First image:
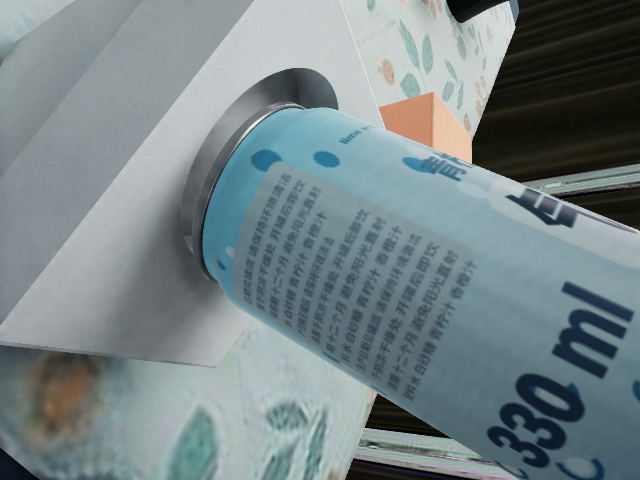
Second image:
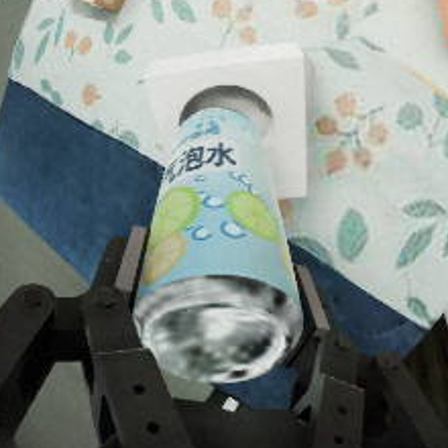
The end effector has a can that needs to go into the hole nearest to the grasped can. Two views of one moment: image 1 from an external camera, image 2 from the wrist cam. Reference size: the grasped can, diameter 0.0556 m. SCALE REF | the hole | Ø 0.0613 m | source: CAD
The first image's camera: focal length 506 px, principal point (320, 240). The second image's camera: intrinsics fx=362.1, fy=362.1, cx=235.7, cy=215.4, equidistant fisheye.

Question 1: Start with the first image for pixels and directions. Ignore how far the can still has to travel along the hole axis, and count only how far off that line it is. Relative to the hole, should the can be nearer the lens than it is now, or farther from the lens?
Farther

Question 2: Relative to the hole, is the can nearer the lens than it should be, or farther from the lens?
Nearer

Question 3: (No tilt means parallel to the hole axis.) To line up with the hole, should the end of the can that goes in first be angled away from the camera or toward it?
away

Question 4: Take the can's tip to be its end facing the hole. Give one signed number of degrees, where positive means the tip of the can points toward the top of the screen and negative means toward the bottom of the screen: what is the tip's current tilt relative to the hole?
-7

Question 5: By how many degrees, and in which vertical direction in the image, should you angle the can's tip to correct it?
7° up

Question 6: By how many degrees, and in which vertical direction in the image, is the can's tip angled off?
7° down

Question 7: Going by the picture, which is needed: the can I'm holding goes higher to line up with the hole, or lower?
higher

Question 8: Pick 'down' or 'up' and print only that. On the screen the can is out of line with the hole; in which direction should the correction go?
up
